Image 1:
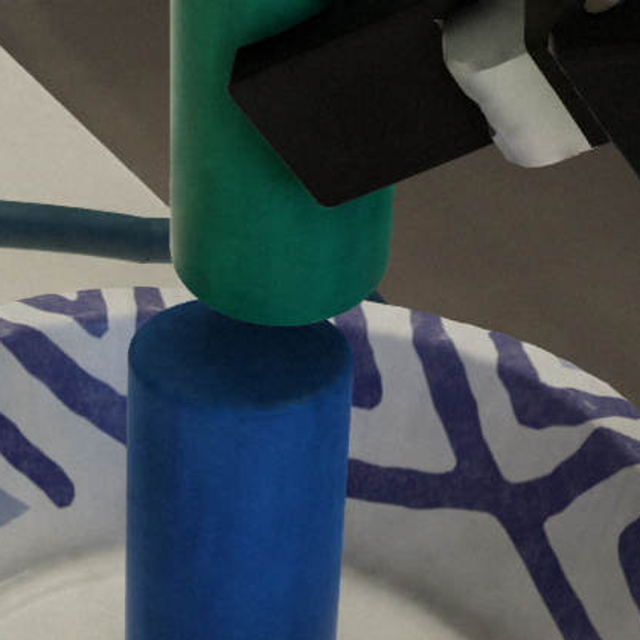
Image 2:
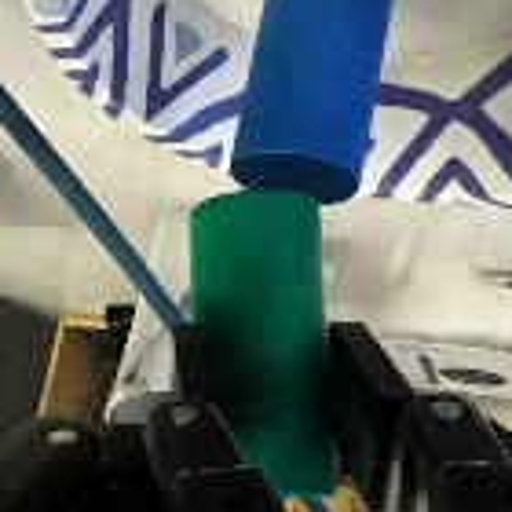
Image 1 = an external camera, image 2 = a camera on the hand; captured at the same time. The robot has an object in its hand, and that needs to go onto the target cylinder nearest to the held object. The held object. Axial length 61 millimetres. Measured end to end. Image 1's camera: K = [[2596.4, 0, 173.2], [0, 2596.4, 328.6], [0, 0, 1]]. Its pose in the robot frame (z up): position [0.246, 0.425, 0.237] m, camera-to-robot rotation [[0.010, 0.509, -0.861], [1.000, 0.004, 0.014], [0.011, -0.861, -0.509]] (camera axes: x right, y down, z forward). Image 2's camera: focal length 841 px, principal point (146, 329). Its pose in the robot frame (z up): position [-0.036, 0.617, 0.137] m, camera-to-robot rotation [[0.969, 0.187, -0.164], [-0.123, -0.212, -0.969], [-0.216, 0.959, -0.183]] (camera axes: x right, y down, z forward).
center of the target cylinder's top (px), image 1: (240, 348)
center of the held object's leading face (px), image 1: (279, 253)
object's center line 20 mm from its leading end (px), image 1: (284, 135)
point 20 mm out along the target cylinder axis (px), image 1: (244, 211)
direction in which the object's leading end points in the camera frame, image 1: [0.00, 0.72, 0.70]
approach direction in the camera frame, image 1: [-0.01, 0.86, 0.51]
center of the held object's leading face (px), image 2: (253, 211)
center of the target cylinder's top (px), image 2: (292, 182)
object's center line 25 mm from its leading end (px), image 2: (258, 324)
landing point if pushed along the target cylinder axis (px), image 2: (262, 168)
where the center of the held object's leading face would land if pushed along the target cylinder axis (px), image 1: (276, 321)
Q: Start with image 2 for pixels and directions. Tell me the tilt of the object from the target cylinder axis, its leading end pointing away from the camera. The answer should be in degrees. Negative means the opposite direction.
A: 0
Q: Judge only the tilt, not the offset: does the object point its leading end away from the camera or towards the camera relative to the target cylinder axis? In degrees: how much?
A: 0°
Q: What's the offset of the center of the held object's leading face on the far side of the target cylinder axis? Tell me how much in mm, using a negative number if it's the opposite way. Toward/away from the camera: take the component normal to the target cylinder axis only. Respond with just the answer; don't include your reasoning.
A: -5
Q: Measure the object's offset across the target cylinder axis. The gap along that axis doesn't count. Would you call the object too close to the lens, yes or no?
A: Yes
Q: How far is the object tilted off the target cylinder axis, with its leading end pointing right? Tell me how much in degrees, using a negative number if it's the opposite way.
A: -14
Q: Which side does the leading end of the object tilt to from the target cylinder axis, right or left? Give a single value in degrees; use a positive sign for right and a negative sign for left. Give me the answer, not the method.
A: -14
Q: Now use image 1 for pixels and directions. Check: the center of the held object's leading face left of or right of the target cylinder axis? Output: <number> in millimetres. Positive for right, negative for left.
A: 5
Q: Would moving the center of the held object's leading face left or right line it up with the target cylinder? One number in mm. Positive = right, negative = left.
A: -5
